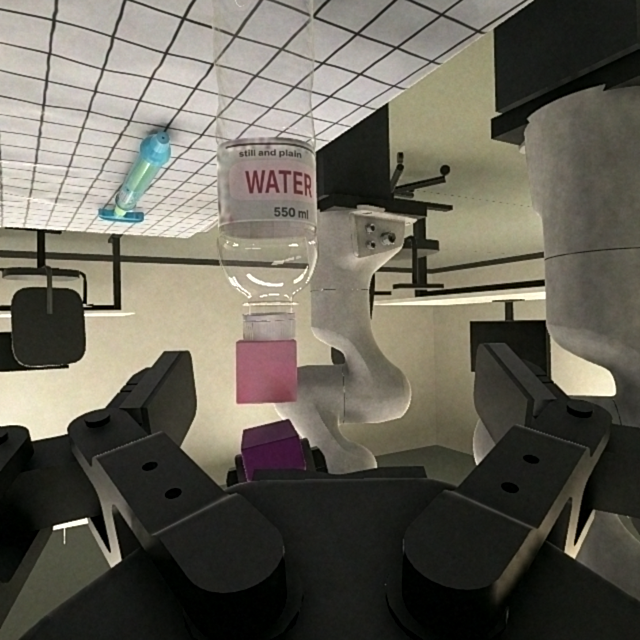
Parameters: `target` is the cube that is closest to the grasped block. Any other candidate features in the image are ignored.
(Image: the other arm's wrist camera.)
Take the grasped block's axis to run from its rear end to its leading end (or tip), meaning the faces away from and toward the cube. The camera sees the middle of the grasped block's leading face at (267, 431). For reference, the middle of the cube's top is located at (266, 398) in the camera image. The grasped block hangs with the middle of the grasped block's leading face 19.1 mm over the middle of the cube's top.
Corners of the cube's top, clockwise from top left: (238, 395), (293, 393), (297, 402), (235, 405)
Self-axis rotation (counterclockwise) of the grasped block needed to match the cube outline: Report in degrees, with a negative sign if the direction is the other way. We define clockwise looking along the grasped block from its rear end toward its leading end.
2
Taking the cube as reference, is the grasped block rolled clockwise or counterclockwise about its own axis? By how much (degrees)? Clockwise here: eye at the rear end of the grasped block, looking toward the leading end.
Clockwise, 2°
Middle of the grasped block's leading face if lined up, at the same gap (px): (267, 431)
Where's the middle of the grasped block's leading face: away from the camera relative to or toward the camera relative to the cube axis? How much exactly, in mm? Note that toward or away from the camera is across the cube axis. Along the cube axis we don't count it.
Hard to tell from this view: probably between 9 mm toward and 7 mm away. I'd look again from closer, or from another side.
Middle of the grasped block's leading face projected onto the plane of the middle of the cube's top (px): (267, 399)
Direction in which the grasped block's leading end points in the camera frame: [-0.21, -0.98, 0.02]
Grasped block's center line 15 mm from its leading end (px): (273, 457)
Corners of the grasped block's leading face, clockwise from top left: (242, 429), (289, 418), (299, 434), (240, 449)
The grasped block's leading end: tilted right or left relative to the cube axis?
Left
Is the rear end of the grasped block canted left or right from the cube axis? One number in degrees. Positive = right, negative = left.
11
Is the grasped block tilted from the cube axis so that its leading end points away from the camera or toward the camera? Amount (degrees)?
Away, 2°
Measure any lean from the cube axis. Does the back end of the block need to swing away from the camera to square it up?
Yes
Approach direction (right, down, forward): [-0.02, -1.00, 0.01]
